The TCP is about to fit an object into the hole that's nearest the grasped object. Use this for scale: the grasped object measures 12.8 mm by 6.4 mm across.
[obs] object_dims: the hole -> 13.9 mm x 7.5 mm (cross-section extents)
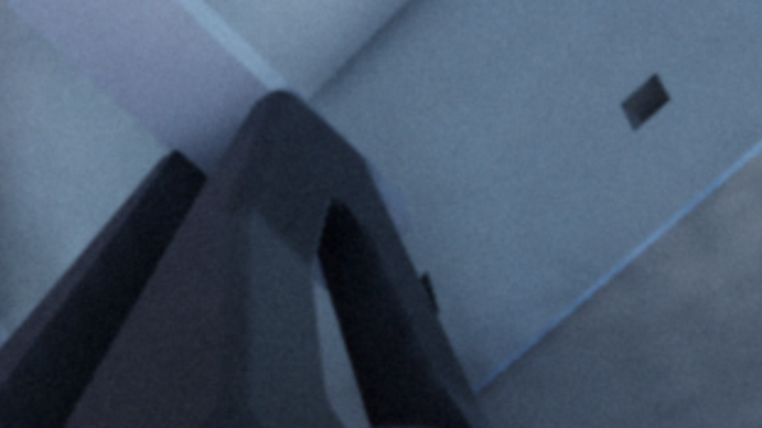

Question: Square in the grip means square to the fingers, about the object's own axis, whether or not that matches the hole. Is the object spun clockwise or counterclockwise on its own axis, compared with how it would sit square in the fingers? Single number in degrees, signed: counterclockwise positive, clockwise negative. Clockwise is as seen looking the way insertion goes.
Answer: 12

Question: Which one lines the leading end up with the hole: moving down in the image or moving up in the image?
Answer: Down

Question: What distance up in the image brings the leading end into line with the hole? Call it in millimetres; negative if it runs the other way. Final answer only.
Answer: -6.6

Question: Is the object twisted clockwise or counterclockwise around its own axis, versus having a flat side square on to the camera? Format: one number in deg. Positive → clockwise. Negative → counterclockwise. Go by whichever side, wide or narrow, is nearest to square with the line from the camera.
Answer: 20

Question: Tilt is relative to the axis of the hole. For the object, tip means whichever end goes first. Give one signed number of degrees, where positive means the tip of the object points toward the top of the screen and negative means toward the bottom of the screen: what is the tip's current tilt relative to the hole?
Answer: -8

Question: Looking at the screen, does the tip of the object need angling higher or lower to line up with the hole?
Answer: Higher

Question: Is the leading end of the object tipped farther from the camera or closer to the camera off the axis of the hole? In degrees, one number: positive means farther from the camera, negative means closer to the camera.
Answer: 3

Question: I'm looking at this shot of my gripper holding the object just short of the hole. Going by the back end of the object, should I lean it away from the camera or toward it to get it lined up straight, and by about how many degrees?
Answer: Away from the camera, 3°
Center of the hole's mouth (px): (392, 328)
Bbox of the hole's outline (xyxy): [347, 271, 439, 386]
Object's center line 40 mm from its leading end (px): (128, 22)
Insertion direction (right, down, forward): [0.75, 0.52, 0.40]
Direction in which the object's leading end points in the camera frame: [0.65, 0.63, 0.42]
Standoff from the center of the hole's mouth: 9.6 mm
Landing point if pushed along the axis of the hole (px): (424, 281)
